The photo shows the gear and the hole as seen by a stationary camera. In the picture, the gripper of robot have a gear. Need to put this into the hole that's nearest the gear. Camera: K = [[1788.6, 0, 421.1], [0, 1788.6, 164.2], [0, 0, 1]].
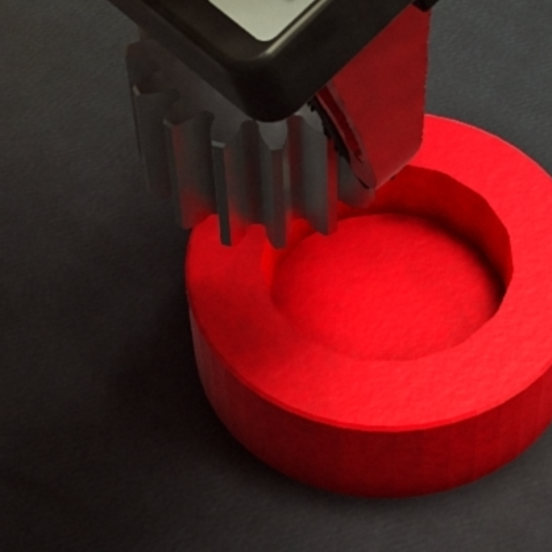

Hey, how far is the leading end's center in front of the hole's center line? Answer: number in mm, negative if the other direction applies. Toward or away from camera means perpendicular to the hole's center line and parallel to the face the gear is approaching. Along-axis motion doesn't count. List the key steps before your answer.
Leading end at (266, 151), hole at (387, 257)
Gap along the axis ≈ 27.0 mm
Pushed straight in, it lands at (273, 250)
Its miss has a component of 11.5 px away from the viewer
Scale that way ≈ 4.37 px/mm
Offset = 11.5 / 4.37 = 2.6 mm
So: -2.6
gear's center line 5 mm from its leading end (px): (265, 131)
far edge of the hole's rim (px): (381, 162)
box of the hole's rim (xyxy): [261, 163, 511, 361]
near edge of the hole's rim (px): (394, 362)
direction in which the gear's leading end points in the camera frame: [-0.03, 0.65, 0.76]
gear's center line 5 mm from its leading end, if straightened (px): (265, 131)
